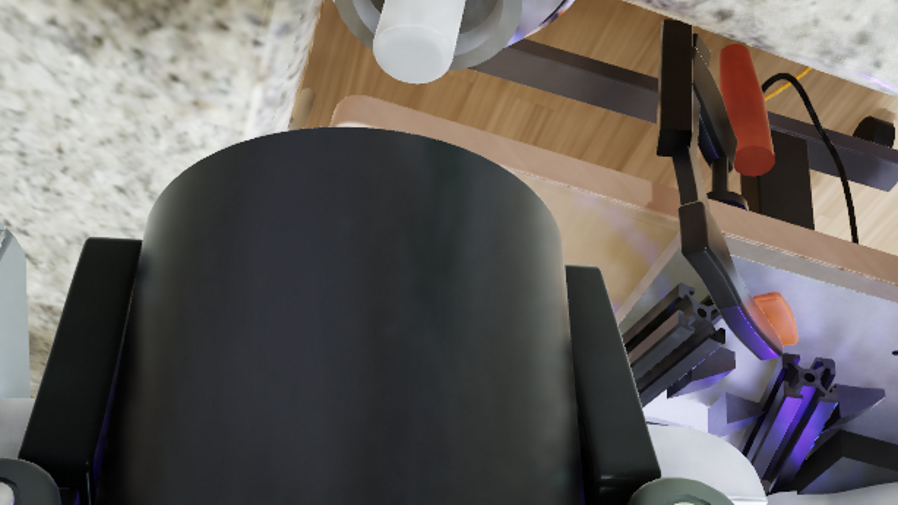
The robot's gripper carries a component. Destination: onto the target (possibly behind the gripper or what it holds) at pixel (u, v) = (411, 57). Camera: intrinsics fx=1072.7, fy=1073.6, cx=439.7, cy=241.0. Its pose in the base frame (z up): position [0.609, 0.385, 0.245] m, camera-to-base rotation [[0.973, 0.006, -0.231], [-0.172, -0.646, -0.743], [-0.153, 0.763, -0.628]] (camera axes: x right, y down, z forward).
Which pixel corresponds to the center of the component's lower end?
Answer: (356, 262)
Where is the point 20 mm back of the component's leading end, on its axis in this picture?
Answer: (348, 407)
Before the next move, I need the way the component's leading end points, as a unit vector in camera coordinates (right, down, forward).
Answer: [0.00, -0.81, 0.58]
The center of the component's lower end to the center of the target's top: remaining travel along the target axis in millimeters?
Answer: 38.9 mm
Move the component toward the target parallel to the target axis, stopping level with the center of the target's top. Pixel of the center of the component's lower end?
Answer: (409, 57)
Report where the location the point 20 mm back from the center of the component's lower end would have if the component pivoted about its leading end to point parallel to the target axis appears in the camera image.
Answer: (320, 400)
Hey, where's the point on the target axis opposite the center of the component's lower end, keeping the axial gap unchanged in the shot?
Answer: (357, 262)
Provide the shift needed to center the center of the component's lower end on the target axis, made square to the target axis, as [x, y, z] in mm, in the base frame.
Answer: [0.2, 0.1, 0.0]
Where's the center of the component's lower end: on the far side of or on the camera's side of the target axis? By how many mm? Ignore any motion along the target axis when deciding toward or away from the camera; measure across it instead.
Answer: 0.1 mm to the far side
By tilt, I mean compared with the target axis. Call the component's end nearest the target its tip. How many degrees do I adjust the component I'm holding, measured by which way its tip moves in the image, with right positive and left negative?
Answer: 9.6°
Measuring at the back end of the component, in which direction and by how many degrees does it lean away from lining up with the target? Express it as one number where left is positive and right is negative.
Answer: -9.6°
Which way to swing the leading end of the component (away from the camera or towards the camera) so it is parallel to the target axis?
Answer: Away
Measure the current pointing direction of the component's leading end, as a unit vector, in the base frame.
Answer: [-0.14, 0.09, -0.99]
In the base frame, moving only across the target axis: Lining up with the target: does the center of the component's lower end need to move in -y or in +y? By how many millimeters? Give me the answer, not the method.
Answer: 0.1 mm +y
